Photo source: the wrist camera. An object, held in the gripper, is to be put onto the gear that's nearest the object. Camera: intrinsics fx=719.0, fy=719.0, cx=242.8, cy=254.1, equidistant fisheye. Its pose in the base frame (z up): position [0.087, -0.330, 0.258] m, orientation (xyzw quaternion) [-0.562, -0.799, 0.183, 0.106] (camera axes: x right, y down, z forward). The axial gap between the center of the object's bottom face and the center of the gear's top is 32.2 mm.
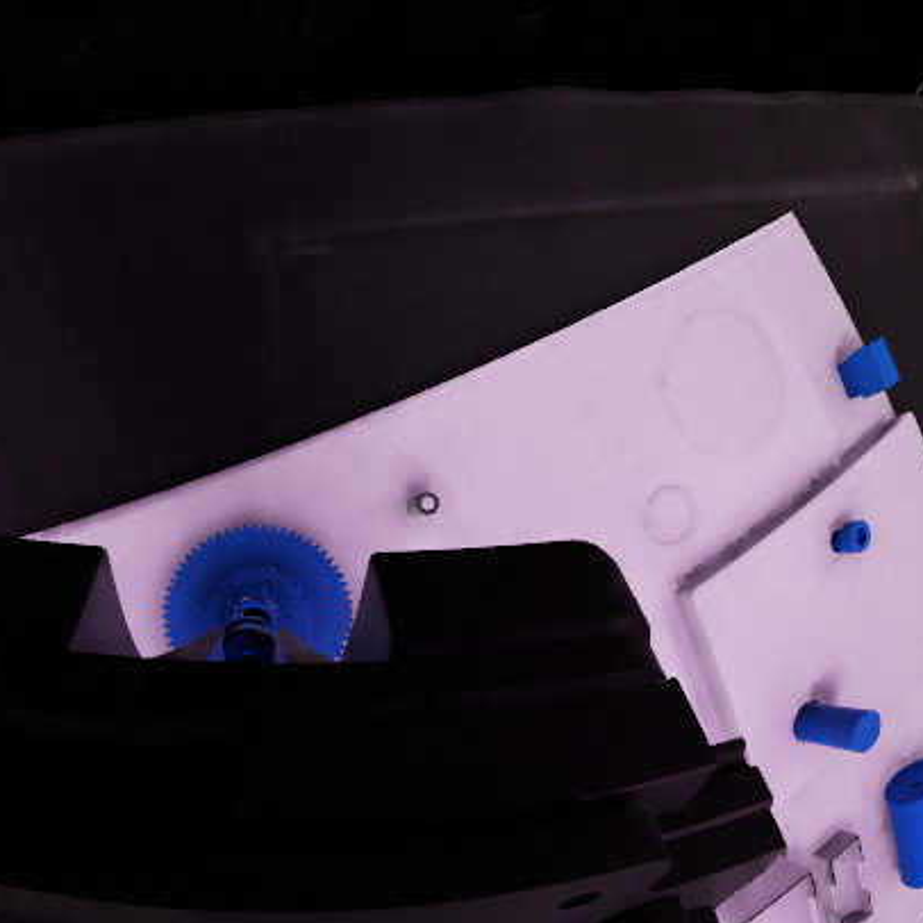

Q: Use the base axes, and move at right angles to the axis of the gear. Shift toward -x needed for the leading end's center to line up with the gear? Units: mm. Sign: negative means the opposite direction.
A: 2.0
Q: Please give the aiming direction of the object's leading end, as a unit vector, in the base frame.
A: [-0.06, -0.04, -1.00]
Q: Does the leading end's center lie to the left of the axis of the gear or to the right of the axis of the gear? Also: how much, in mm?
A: 0.2 mm left
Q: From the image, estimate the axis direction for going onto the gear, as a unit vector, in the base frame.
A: [0.00, 0.00, -1.00]
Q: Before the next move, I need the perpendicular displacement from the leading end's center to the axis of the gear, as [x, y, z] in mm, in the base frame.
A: [-2.0, -0.5, 0.0]
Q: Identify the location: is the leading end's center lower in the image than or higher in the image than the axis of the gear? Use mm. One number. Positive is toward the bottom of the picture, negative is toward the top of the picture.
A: 2.1
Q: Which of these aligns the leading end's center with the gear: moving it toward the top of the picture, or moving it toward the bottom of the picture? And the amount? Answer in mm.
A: 2.1 mm up
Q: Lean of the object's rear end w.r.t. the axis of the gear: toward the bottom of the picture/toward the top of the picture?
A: Down
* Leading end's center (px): [249, 644]
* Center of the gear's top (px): [253, 624]
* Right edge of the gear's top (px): [280, 624]
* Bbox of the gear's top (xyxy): [226, 598, 280, 650]
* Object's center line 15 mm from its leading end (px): [248, 656]
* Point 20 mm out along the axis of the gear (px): [251, 631]
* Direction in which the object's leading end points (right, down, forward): [0.03, 0.34, 0.94]
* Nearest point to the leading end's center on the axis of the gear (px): [250, 636]
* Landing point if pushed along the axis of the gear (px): [252, 631]
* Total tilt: 4.2°
